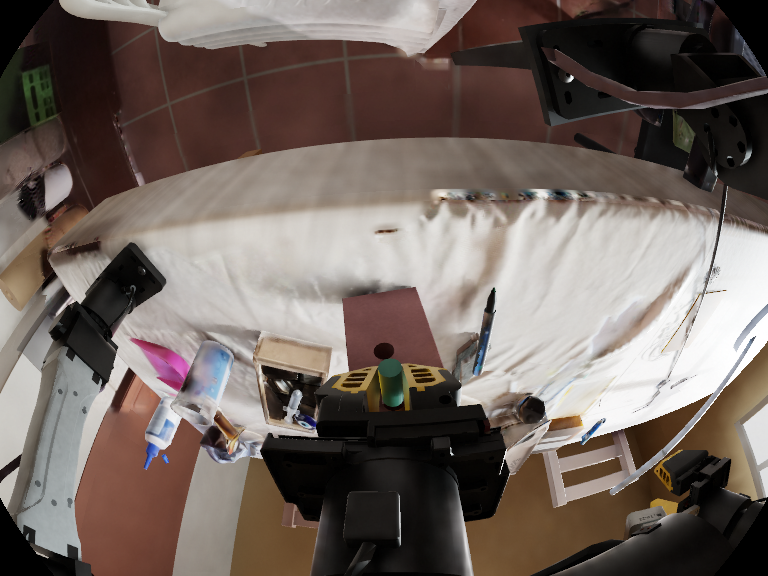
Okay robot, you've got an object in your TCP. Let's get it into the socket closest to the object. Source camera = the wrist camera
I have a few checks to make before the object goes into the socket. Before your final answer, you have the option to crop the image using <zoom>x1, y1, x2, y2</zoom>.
<zoom>350, 330, 450, 430</zoom>
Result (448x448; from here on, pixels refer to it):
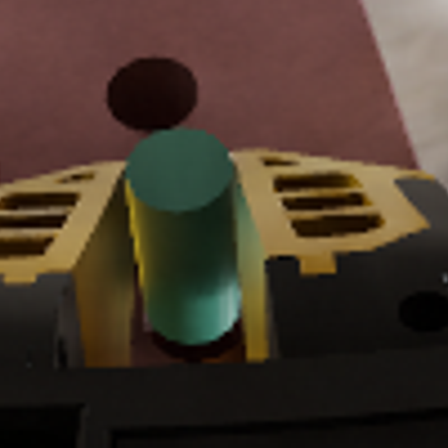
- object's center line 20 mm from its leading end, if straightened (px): x=186, y=244
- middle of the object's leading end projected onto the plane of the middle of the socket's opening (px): x=194, y=316
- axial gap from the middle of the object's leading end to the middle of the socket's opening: 4.2 mm
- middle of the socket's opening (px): x=196, y=314
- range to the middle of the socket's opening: 22.5 cm
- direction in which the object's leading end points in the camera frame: [0.07, 0.79, 0.61]

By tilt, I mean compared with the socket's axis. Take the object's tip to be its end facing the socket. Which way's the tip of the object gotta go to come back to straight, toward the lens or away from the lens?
Away

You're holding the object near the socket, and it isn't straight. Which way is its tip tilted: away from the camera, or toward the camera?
toward
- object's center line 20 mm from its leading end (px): x=186, y=236
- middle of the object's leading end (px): x=192, y=305

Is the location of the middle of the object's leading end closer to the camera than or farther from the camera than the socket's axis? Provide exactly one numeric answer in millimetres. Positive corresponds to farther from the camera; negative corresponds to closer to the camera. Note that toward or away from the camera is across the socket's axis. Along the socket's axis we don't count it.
-0.3
